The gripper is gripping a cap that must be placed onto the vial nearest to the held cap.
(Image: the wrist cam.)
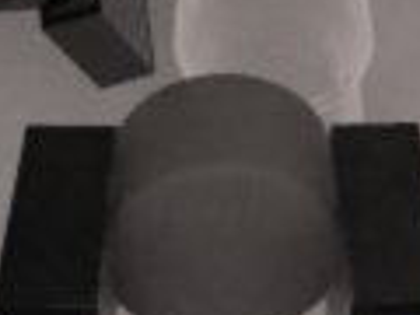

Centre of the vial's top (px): (276, 124)
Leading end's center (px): (221, 157)
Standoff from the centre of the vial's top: 1.9 mm
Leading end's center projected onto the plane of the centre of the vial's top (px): (221, 144)
